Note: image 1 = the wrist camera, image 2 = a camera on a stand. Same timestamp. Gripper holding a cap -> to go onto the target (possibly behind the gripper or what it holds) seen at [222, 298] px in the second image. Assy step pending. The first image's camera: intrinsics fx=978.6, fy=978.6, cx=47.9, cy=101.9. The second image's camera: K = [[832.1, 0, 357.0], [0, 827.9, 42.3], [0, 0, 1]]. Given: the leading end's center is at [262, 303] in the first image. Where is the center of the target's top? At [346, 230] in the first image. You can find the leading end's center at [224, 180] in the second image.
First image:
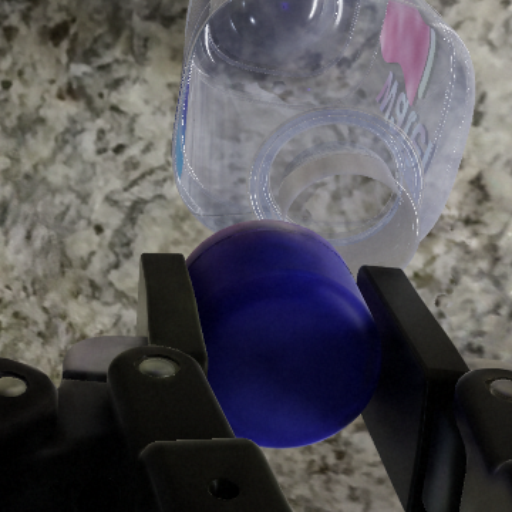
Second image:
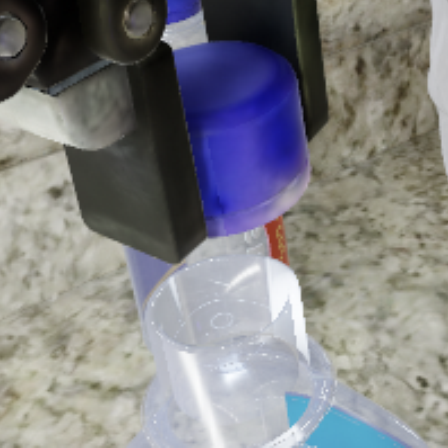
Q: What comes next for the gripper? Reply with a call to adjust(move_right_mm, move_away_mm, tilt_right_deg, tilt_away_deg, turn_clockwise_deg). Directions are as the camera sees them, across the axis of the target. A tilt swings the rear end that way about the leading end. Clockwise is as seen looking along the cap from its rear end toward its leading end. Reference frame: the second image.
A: adjust(-3.9, -16.6, 1, 6, 0)
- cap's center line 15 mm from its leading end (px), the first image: [277, 347]
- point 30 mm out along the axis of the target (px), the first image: [373, 321]
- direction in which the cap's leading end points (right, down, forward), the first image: [0.06, -0.26, 0.96]
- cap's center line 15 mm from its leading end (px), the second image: [211, 110]
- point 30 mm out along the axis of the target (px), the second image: [192, 138]
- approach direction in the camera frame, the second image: [0.09, 0.92, 0.37]
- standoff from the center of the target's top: 12.3 mm
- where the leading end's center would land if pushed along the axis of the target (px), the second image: [234, 238]
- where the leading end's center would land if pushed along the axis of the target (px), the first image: [258, 268]
